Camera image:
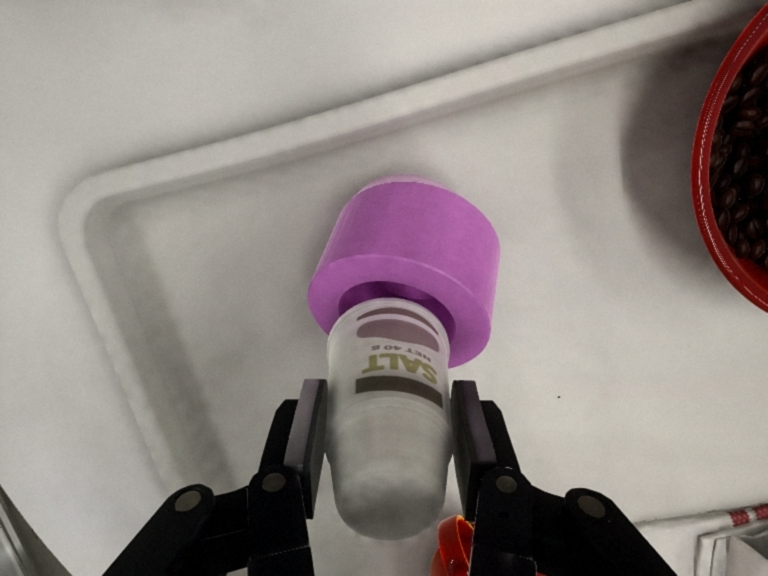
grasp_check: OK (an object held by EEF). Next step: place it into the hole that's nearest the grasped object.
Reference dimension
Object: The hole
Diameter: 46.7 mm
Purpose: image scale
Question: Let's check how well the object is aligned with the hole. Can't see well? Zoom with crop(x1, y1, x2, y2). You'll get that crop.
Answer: crop(90, 126, 540, 576)
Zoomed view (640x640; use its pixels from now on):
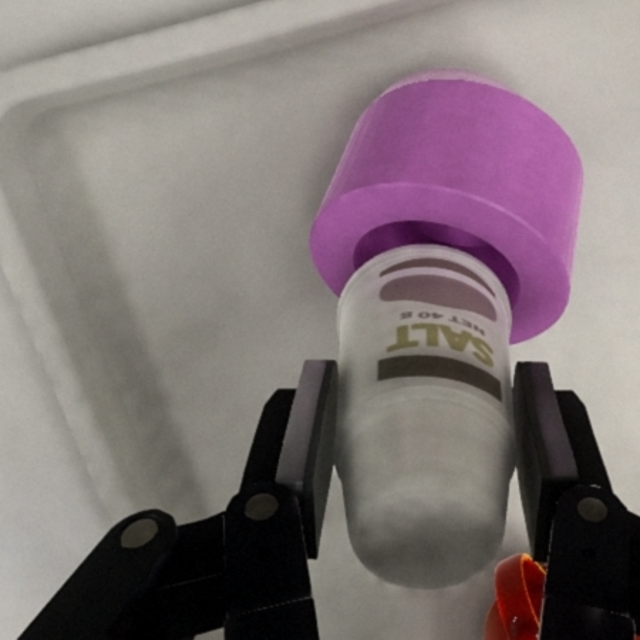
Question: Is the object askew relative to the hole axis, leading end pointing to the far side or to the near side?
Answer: far side
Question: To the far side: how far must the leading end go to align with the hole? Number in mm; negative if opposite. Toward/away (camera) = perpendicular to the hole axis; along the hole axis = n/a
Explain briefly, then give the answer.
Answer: Leading end at [423, 319], hole at [435, 277]
Gap along the axis ≈ 13.1 mm
Pushed straight in, it lands at [434, 279]
Its miss has a component of 1.8 px to the far side
Scale that way ≈ 2.09 px/mm
Offset = 1.8 / 2.09 = 0.9 mm
=> -0.9
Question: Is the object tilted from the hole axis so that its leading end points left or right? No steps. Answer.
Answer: left
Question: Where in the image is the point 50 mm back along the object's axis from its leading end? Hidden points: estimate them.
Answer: [425, 460]
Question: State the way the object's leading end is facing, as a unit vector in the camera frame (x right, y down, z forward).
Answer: [0.00, -0.46, 0.89]
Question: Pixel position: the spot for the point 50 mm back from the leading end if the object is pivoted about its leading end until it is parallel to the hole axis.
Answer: [371, 506]
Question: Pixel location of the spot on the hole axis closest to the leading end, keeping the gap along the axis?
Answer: [424, 317]
